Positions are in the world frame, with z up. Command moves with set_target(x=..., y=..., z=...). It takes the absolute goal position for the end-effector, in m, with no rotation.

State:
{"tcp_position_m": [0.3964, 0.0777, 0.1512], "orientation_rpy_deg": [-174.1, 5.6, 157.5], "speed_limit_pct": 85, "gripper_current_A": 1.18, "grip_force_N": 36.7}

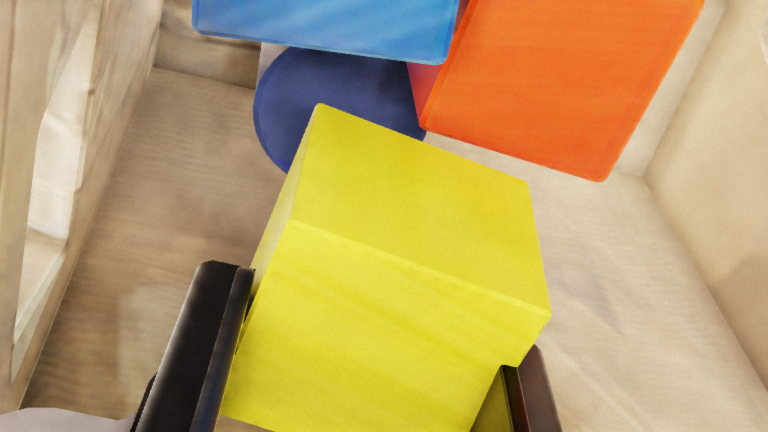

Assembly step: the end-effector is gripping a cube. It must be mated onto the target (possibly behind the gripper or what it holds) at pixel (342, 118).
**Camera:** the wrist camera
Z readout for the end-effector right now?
0.1512 m
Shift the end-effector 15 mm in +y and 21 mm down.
set_target(x=0.3964, y=0.0927, z=0.1302)
